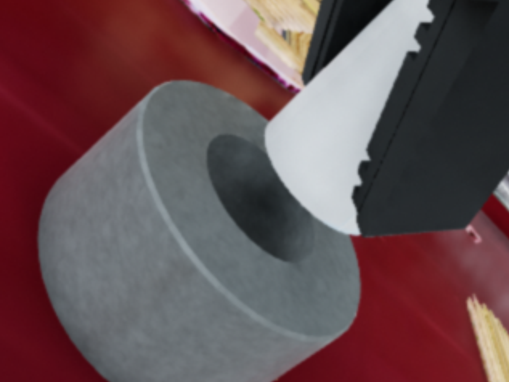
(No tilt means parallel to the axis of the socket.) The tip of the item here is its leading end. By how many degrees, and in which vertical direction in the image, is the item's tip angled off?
4° down

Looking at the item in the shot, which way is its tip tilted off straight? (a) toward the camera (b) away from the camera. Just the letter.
b

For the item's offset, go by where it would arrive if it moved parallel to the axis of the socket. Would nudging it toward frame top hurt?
No

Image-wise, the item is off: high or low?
Low

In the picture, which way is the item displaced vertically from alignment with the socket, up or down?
Down

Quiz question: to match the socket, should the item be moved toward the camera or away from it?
Away from it
